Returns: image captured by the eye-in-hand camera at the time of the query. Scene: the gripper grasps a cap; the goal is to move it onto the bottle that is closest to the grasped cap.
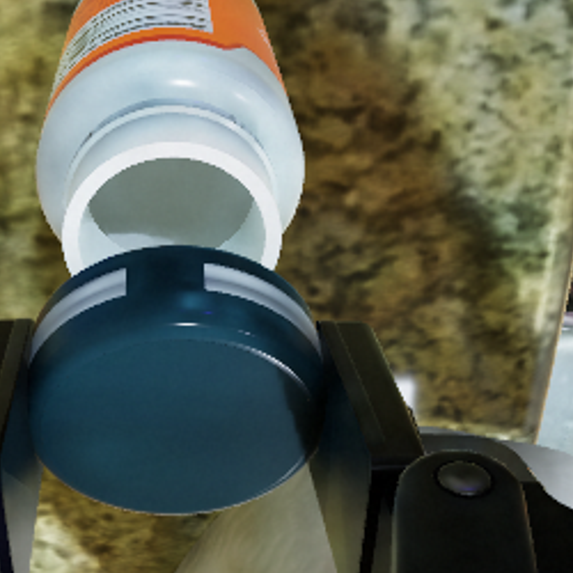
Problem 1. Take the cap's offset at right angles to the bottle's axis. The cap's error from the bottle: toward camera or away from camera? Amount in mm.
Toward camera, 2.6 mm.
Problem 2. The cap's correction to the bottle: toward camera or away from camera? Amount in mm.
Away from camera, 2.6 mm.
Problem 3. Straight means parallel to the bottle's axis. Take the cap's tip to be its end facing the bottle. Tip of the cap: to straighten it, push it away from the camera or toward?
Away
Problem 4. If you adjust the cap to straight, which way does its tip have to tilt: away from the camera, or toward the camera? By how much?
Away from the camera, 9.3 degrees
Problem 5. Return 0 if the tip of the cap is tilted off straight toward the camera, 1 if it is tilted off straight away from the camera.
0
